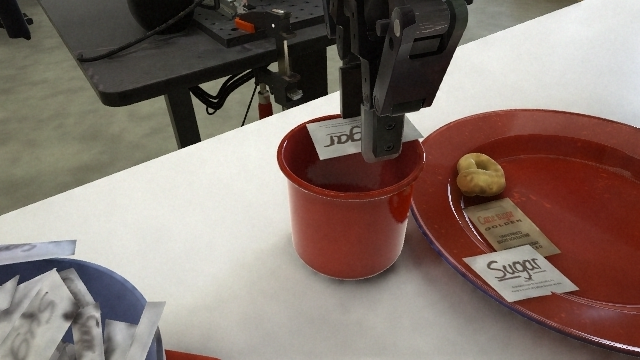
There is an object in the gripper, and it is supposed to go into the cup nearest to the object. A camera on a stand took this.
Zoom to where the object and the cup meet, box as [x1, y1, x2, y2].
[220, 30, 490, 300]
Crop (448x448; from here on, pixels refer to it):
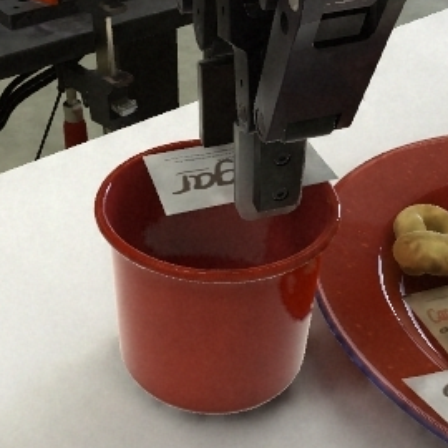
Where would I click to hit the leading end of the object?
(230, 171)
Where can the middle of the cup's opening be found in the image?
(216, 197)
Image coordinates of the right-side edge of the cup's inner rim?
(331, 200)
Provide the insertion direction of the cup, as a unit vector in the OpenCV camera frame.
[0.02, 0.79, 0.61]
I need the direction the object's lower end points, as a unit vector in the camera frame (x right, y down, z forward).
[0.09, 0.78, 0.62]
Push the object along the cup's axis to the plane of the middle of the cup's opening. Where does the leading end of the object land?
(228, 200)
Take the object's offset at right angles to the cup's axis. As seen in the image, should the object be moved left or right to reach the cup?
Left
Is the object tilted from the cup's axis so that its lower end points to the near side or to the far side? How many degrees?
0.9 degrees to the far side
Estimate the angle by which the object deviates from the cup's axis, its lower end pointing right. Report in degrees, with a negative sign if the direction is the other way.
3.8
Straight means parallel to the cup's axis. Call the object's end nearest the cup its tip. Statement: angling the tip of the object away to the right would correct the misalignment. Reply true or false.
false
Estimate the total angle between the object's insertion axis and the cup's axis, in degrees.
3.9
